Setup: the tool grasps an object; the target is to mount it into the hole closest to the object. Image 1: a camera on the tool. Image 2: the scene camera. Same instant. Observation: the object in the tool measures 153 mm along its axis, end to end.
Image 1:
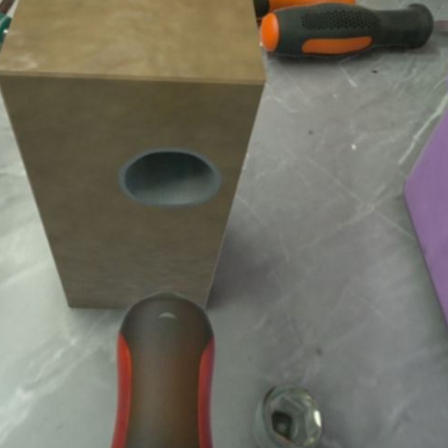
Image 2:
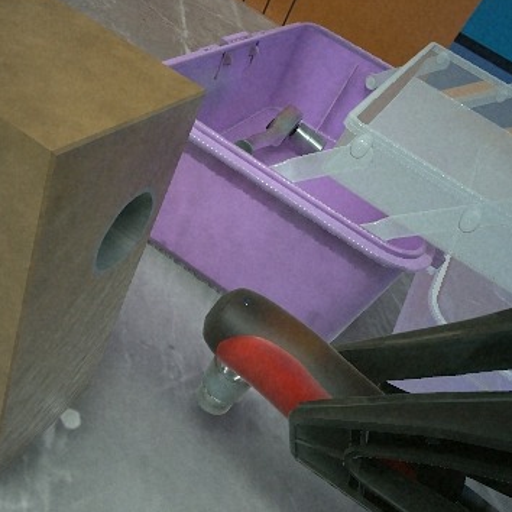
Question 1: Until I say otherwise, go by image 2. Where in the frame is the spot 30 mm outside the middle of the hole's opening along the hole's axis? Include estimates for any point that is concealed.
(222, 300)
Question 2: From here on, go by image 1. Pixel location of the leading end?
(167, 297)
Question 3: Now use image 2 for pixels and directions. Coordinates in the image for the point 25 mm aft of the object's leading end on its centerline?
(294, 371)
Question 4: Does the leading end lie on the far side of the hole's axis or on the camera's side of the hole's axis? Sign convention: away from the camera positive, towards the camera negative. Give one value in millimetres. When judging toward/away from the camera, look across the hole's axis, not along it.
+2
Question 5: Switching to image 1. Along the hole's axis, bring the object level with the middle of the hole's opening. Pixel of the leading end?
(169, 186)
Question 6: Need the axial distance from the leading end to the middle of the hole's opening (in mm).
29
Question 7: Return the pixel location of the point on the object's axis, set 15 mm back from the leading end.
(164, 374)
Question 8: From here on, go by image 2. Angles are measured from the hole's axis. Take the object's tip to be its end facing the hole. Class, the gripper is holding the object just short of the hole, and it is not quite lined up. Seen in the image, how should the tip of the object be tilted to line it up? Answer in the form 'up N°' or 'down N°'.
down 5°
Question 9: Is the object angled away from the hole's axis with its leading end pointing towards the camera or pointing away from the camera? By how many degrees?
3° towards
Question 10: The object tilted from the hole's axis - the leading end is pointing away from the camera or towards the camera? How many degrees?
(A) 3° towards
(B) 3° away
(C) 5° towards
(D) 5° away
A
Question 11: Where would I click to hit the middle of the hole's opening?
(125, 232)
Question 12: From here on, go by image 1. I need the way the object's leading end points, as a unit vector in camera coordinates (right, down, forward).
[0.05, -0.83, 0.56]
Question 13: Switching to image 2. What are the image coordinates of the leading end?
(215, 304)
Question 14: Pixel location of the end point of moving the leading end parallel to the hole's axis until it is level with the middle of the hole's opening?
(122, 240)
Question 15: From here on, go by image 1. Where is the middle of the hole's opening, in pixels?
(170, 180)
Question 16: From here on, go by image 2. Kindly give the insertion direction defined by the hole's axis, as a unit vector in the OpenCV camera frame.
[-0.80, -0.57, 0.16]
